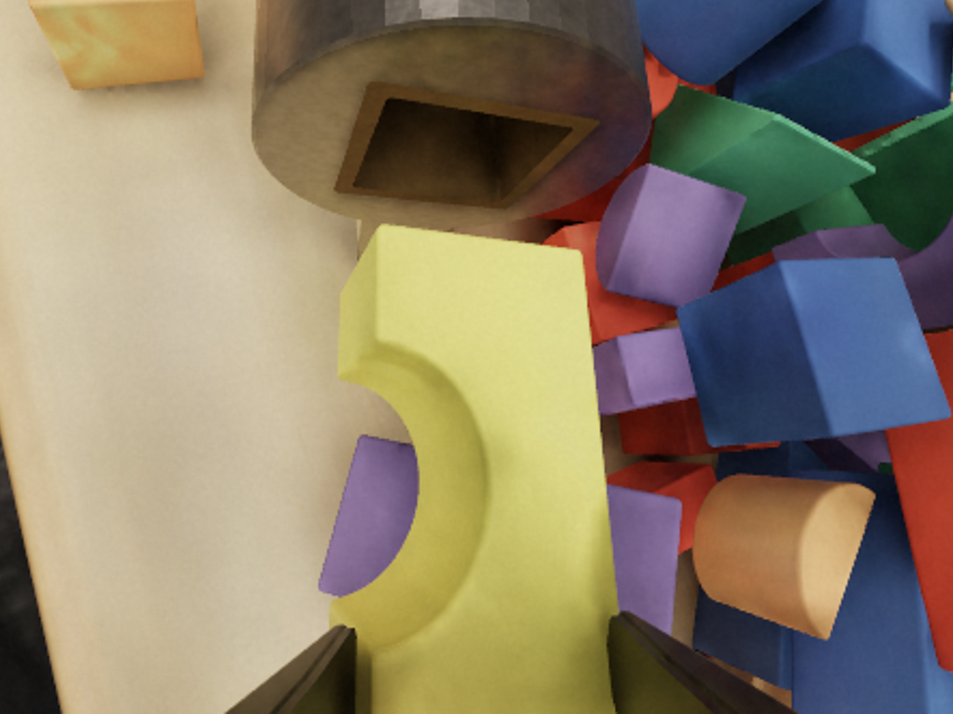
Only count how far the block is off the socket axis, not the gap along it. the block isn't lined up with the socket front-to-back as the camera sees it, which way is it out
forward, toward the camera
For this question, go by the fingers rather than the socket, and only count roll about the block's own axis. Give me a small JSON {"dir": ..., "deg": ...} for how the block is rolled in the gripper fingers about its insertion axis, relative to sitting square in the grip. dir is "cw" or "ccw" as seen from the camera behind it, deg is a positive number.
{"dir": "cw", "deg": 22}
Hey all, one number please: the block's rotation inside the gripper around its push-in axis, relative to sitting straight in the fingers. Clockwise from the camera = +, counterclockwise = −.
22°
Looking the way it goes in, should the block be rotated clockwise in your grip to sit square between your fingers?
No
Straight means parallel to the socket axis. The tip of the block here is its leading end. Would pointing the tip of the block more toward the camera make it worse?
No
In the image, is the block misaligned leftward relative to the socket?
Yes
